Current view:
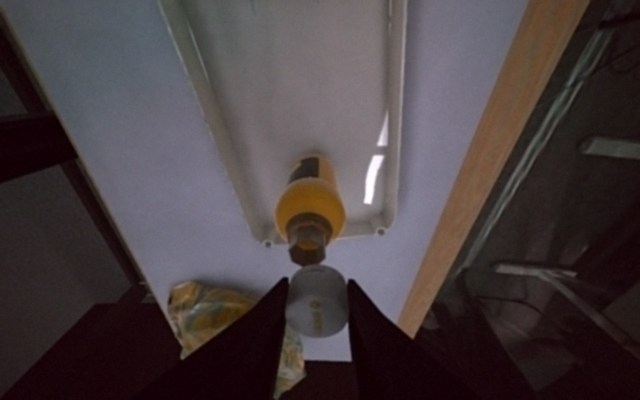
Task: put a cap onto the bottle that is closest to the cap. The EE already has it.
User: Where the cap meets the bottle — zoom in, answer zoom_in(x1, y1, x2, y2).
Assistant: zoom_in(260, 210, 400, 350)
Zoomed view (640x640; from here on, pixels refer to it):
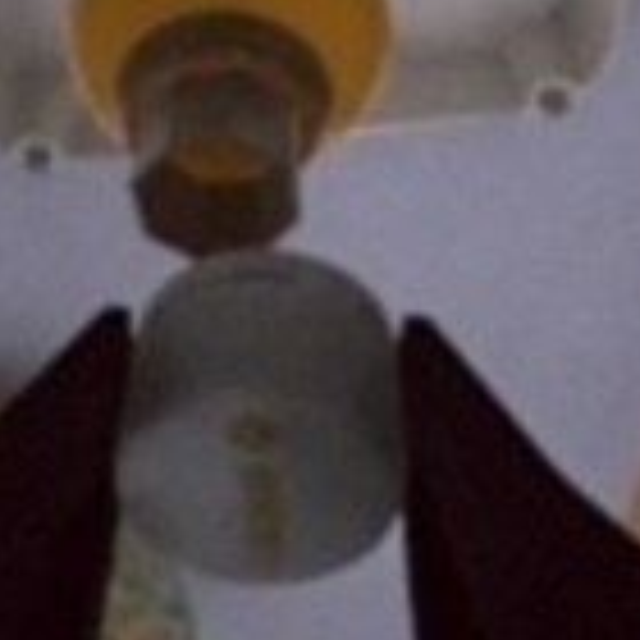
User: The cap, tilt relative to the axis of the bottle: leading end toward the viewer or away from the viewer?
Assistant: away
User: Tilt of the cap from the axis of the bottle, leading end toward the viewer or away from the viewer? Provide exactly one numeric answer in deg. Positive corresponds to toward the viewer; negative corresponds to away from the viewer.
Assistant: -5
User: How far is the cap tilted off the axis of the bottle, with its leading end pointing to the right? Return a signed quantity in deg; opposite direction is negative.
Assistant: 1
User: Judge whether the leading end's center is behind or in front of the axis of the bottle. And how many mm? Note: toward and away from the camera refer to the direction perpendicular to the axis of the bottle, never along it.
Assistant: 3.9 mm in front
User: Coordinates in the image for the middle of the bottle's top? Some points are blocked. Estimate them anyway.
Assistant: (216, 203)
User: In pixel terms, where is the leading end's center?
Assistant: (265, 348)
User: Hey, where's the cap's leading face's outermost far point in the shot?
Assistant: (259, 439)
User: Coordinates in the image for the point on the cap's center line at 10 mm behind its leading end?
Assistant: (262, 420)
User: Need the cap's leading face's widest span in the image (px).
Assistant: 261
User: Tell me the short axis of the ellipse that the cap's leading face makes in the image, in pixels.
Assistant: 192
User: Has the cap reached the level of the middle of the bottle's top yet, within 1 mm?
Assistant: no
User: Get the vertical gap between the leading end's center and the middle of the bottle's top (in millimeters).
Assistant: 27.3
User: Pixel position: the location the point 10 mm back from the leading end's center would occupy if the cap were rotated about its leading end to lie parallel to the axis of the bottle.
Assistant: (264, 426)
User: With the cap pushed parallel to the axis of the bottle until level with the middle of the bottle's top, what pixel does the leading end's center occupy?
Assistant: (267, 185)
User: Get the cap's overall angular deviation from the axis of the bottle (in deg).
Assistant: 6
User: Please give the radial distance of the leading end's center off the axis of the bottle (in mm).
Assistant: 8.3
